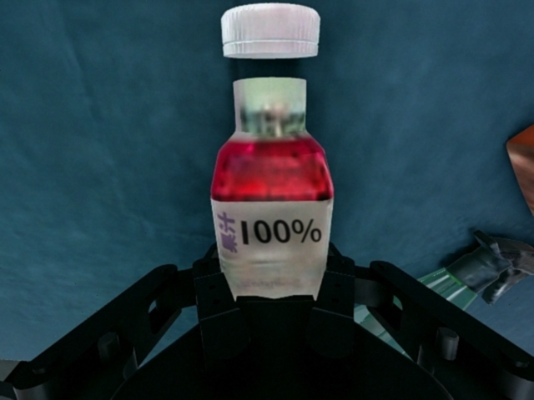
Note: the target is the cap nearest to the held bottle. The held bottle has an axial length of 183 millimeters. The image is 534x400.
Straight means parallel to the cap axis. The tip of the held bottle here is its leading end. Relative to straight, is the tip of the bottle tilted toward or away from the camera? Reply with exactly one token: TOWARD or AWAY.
AWAY
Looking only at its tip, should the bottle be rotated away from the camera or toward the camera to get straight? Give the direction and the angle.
Toward the camera, 7°
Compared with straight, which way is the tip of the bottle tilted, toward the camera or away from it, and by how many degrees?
Away from the camera, 7°
